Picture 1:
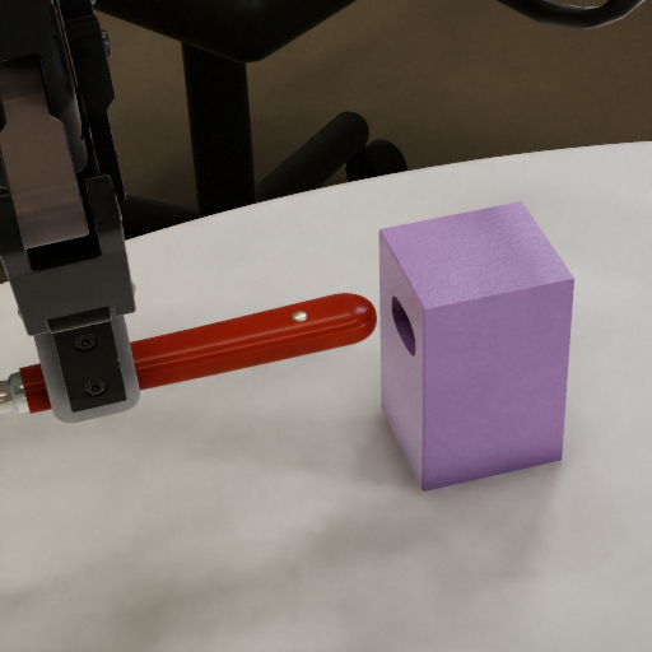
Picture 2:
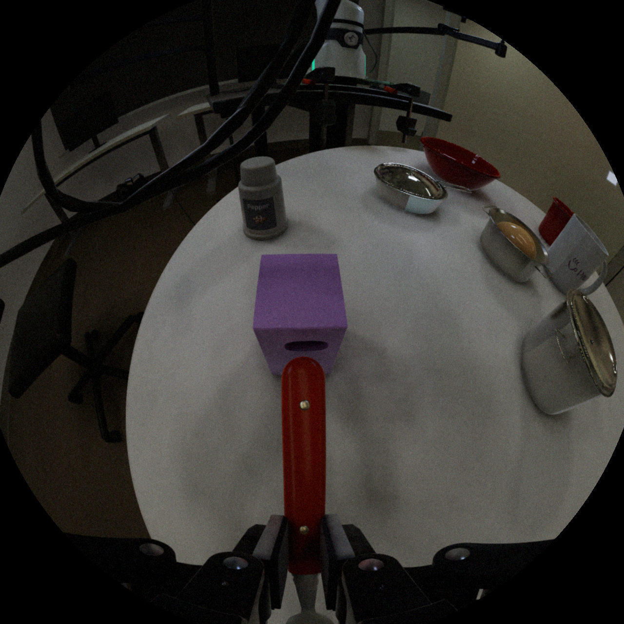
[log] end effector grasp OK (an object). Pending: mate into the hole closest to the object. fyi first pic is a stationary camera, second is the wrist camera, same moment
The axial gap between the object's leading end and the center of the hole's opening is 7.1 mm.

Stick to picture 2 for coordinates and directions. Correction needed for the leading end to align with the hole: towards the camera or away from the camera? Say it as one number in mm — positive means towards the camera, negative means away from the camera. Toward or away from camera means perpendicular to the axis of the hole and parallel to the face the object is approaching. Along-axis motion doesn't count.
-5.3
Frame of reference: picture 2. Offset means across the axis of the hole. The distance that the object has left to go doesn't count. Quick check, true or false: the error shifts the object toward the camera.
True
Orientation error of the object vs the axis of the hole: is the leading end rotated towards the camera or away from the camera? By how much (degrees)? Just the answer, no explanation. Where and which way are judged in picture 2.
Towards, 3.9°
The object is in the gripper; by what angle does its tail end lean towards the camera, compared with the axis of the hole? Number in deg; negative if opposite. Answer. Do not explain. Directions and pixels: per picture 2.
-3.9
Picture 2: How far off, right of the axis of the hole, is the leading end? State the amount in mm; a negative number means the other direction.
-1.6
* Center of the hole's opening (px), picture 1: (403, 325)
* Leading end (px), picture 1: (375, 311)
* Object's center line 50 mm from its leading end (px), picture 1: (187, 359)
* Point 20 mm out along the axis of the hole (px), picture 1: (329, 341)
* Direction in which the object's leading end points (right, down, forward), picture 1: [0.96, -0.24, 0.15]
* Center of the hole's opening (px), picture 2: (306, 346)
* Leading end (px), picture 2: (302, 357)
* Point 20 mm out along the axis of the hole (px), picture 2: (308, 390)
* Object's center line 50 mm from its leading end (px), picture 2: (305, 481)
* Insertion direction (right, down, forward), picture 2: [-0.04, -0.85, 0.53]
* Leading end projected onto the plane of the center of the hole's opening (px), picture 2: (302, 341)
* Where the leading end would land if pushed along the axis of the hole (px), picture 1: (401, 306)
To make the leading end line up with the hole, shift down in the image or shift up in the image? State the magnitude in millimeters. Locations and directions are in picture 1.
Down, 5.1 mm
